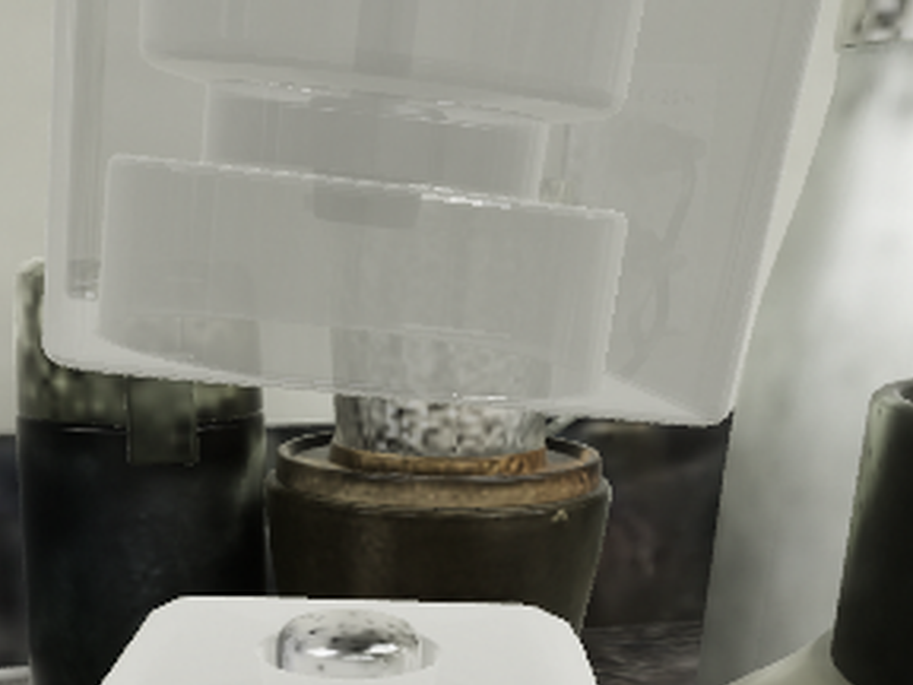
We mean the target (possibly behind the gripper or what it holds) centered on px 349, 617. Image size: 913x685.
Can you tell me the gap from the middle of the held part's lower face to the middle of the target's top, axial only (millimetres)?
22 mm

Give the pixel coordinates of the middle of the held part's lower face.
(348, 354)

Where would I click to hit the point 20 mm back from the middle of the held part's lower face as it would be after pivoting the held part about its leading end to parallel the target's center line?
(353, 78)

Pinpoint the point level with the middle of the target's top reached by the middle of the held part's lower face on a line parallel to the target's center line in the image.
(343, 619)

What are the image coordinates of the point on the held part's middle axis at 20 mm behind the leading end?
(380, 80)

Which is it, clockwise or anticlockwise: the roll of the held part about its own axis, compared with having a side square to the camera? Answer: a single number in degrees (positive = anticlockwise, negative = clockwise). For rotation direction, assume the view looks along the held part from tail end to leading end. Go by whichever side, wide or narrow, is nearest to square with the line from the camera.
10

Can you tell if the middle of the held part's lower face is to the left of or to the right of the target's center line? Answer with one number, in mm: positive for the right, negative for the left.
0

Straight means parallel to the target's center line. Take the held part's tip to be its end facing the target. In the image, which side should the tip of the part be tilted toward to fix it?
Right

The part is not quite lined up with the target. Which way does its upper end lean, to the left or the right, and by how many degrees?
To the right, 6°

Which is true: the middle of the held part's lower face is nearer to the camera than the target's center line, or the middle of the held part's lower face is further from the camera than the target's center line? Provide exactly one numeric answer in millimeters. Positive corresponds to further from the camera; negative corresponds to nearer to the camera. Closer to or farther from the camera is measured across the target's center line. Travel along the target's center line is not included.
-1
